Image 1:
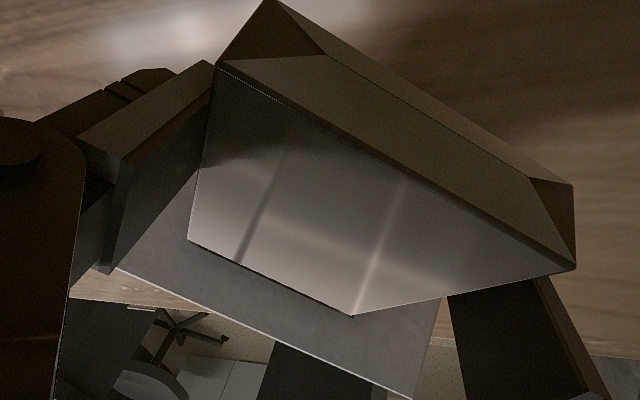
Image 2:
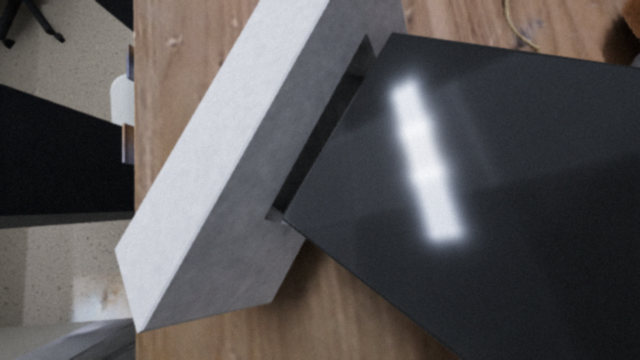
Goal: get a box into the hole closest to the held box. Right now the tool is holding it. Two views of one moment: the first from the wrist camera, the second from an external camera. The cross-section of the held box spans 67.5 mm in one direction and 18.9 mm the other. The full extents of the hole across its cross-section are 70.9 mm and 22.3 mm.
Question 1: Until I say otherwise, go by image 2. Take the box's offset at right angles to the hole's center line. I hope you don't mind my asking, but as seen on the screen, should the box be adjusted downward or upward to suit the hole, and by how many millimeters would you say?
Downward, 2 mm
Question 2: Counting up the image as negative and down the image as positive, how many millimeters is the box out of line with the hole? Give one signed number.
-2 mm
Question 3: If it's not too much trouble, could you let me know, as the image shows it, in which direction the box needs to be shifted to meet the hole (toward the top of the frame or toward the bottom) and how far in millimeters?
Toward the bottom of the frame, 2 mm
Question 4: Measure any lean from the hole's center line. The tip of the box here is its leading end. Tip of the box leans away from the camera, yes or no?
No
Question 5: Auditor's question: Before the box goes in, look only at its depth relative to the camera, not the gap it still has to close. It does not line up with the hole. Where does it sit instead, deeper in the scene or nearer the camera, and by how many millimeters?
Nearer the camera, 1 mm
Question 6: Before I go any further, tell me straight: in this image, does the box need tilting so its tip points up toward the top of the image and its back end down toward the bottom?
No
